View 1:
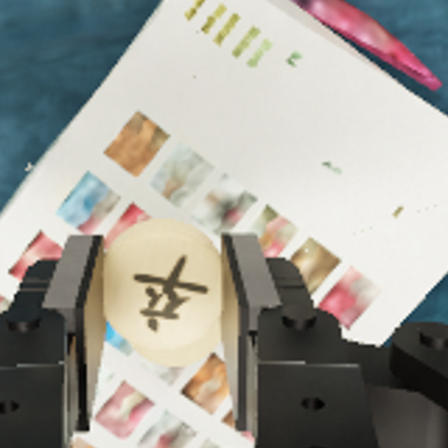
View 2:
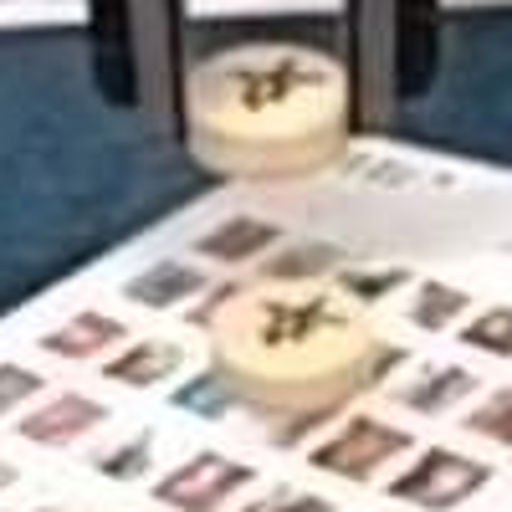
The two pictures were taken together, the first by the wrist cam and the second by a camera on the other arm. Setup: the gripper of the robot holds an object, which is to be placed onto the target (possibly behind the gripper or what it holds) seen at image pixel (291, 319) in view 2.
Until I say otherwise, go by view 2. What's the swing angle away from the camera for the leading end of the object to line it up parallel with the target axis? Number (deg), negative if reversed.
-5
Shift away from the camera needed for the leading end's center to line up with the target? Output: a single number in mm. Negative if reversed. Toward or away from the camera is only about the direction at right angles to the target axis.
-16.8
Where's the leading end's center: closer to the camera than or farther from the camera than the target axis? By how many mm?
16.8 mm farther
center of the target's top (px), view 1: [174, 318]
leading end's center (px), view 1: [162, 275]
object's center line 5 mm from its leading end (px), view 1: [162, 283]
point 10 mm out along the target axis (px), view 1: [175, 333]
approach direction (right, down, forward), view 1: [-0.02, -0.16, 0.99]
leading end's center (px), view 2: [268, 139]
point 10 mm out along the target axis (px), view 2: [289, 262]
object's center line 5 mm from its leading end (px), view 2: [267, 111]
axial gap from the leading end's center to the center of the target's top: 21.7 mm
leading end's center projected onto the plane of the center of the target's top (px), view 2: [273, 262]
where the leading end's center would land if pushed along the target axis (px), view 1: [163, 249]
